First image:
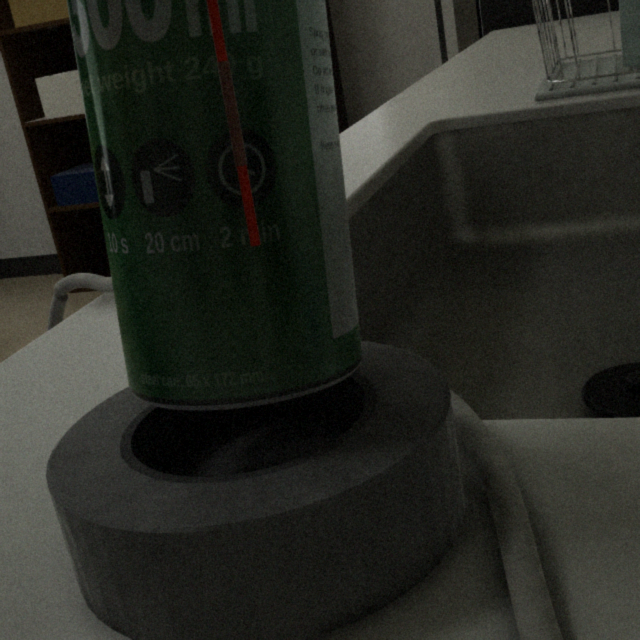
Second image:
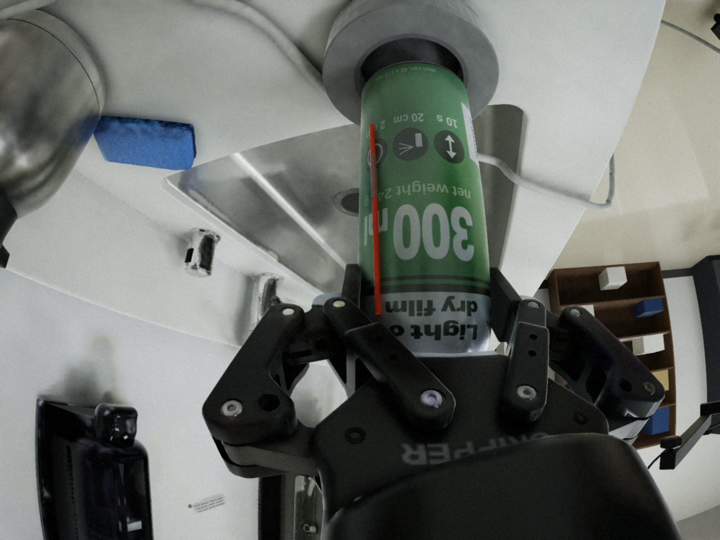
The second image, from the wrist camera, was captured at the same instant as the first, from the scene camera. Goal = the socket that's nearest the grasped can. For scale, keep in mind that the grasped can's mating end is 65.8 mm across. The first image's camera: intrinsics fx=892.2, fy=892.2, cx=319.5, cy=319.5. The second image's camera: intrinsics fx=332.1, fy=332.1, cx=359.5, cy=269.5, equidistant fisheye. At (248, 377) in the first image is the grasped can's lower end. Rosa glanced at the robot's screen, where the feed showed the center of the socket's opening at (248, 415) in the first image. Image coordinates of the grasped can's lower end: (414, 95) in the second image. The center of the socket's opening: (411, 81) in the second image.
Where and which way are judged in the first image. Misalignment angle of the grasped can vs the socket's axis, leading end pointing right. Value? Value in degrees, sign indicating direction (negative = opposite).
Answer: -4
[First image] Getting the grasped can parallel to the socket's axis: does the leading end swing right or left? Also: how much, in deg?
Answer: right, 4 degrees
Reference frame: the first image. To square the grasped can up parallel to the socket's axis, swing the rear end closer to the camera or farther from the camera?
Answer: closer
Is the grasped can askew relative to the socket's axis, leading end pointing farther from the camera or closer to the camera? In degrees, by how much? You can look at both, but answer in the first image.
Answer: closer, 7 degrees
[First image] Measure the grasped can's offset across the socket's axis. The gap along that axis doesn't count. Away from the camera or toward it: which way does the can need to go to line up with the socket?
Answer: toward
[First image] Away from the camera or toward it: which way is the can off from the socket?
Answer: away
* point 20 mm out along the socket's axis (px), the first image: (234, 350)
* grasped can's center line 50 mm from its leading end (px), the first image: (224, 201)
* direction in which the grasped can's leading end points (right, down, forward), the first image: [0.11, 0.97, 0.21]
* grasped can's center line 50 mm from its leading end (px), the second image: (419, 161)
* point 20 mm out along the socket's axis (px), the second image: (413, 100)
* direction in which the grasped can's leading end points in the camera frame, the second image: [0.02, -0.98, 0.21]
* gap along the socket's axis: 9 mm
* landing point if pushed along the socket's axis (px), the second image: (413, 86)
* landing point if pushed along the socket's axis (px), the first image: (254, 407)
